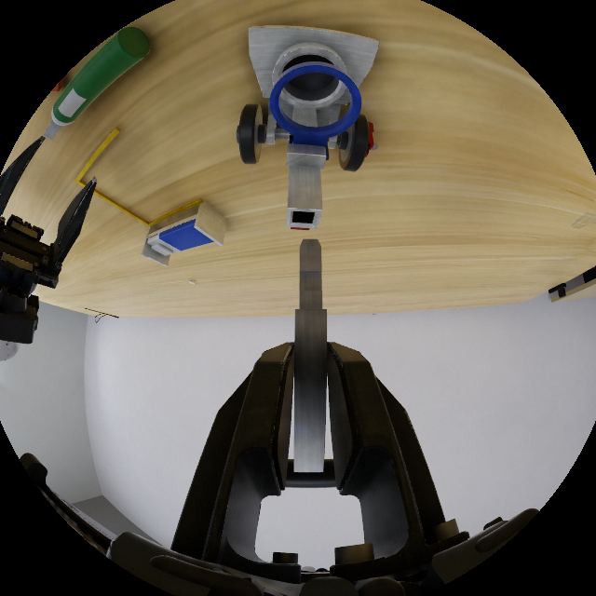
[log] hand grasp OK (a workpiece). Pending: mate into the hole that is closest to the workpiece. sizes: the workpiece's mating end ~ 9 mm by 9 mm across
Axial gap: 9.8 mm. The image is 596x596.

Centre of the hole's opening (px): [303, 219]
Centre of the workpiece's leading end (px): [310, 241]
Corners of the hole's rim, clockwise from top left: [292, 211], [316, 213], [313, 226], [291, 224]
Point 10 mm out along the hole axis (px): [303, 238]
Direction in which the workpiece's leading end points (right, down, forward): [0.01, -0.98, 0.20]
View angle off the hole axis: 55°
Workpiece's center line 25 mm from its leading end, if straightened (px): [310, 297]
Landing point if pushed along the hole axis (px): [310, 223]
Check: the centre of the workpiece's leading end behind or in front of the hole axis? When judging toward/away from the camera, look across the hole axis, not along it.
Behind
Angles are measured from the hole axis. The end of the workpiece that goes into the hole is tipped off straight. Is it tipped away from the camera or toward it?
toward
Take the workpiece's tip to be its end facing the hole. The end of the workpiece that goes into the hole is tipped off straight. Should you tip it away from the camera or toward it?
away
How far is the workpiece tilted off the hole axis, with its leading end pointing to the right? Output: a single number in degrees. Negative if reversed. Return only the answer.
0
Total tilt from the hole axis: 3°
